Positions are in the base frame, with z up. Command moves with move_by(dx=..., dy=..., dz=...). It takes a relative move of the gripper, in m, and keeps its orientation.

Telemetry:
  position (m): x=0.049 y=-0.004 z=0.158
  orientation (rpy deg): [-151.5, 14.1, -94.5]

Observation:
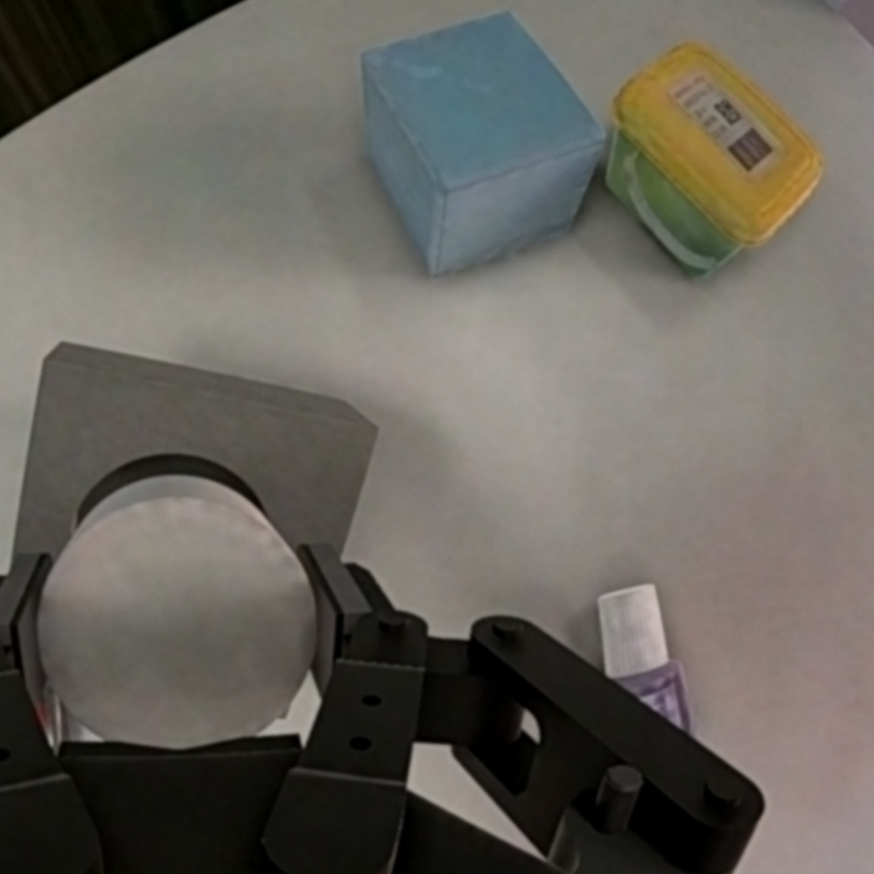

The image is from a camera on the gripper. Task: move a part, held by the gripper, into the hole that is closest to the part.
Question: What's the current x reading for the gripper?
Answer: 0.049 m
